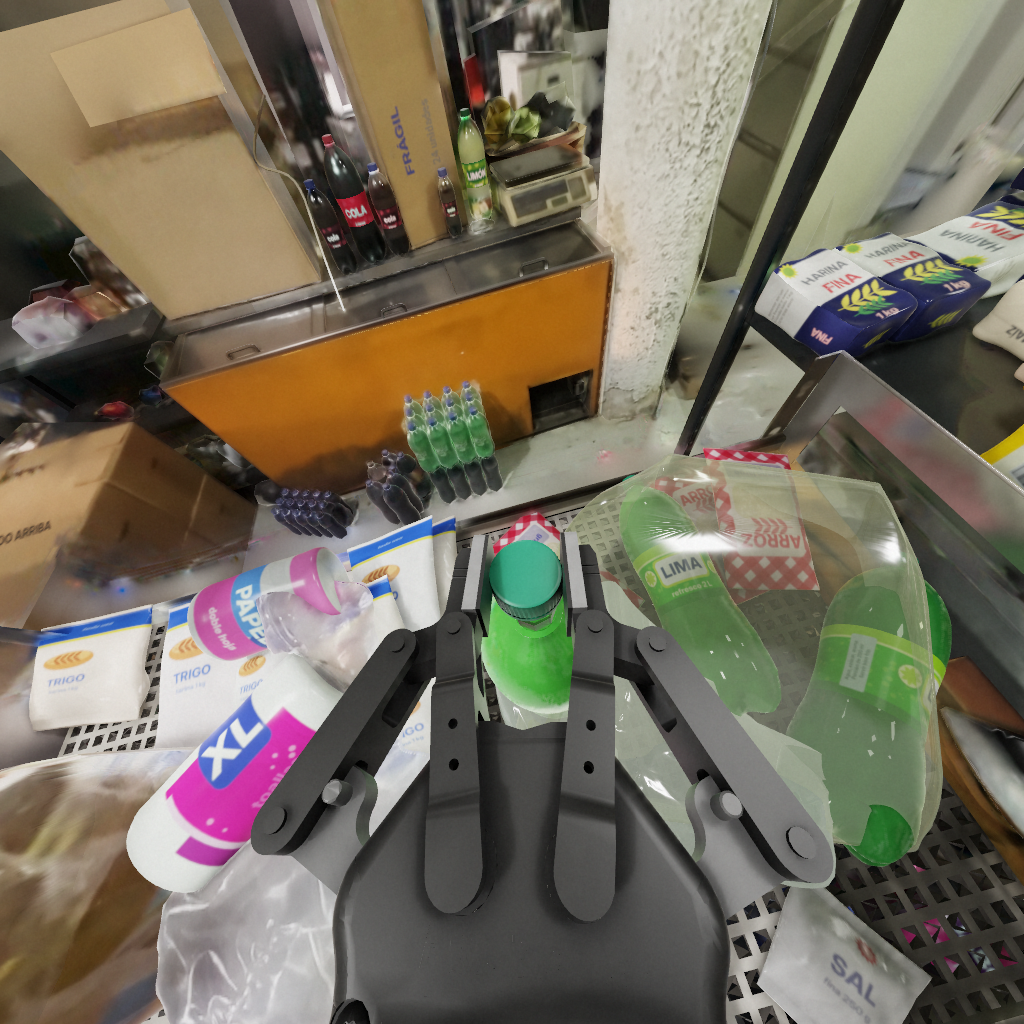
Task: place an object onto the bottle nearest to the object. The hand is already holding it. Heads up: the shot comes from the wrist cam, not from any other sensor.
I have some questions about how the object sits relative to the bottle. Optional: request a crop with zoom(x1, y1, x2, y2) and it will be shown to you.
zoom(460, 520, 620, 680)
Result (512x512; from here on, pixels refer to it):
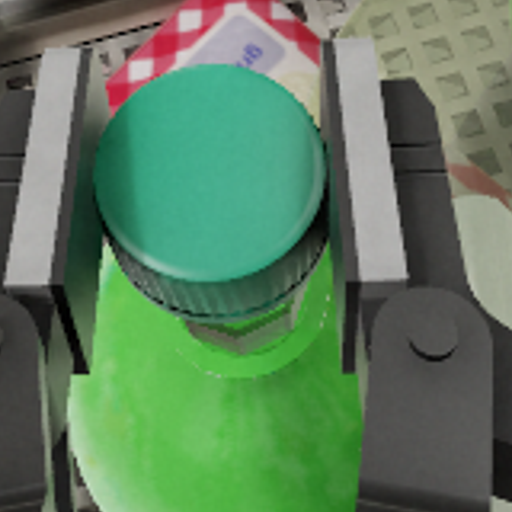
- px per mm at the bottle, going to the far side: 5.6

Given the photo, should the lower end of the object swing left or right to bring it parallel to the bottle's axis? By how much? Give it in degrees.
right, 1 degree
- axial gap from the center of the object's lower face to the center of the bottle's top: 45.8 mm

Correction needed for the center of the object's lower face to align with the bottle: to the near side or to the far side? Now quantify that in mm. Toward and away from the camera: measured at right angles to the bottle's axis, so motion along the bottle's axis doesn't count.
far side, 7.0 mm
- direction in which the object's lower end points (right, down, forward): [0.12, 0.53, 0.84]
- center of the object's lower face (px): [218, 210]
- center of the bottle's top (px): [233, 262]
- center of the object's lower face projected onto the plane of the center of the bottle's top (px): [244, 300]
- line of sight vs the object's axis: 21 degrees
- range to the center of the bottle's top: 20.4 cm
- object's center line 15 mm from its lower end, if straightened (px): [207, 170]
